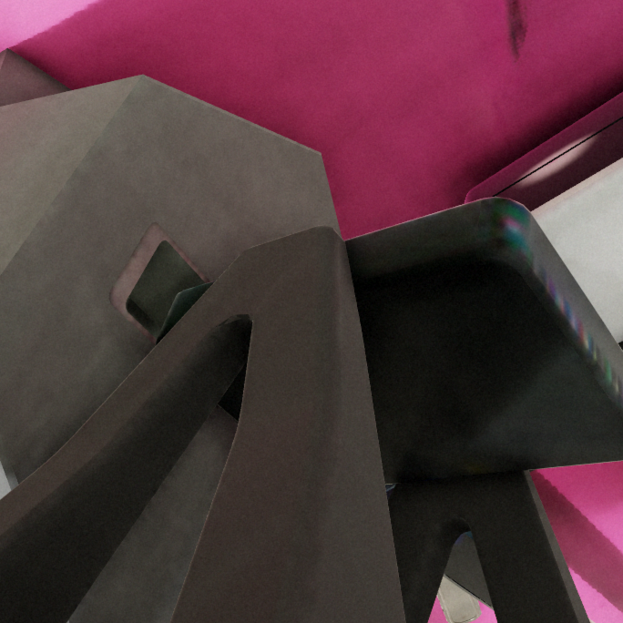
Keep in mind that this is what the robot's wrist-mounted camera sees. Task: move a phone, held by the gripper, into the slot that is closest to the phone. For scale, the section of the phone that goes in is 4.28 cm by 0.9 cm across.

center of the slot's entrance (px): [227, 357]
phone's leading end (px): [247, 399]
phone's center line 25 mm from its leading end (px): [383, 373]
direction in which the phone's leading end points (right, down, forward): [-0.81, 0.27, 0.53]
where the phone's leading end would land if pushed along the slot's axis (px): [203, 396]
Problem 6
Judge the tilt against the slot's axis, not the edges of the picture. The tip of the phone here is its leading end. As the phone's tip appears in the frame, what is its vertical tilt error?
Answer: Tip tilted down
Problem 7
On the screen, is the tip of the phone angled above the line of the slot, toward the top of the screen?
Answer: No
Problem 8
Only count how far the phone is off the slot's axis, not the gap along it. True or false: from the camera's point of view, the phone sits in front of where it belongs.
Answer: True
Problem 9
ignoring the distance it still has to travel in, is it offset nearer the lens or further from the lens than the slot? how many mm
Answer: nearer the lens, 5.0 mm
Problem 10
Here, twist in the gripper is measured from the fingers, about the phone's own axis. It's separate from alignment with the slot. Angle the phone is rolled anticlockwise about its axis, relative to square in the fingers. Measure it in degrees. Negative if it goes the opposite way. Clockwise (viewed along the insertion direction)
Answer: -1
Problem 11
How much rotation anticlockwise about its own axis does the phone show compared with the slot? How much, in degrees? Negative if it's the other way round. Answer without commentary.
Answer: -1
